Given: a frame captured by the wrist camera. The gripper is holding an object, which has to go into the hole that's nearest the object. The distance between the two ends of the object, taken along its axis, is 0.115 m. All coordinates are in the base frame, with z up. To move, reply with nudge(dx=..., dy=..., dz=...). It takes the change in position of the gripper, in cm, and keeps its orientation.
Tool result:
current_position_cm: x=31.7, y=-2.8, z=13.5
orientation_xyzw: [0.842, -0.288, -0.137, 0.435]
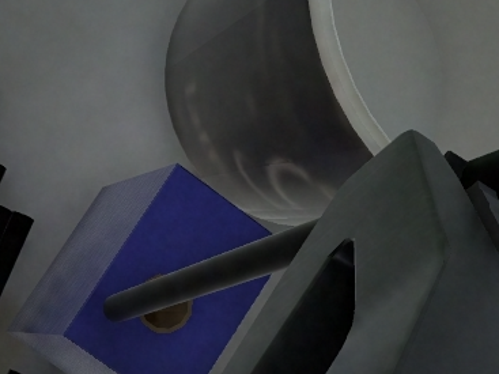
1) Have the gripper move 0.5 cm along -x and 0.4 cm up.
nudge(dx=-0.5, dy=0.0, dz=0.4)
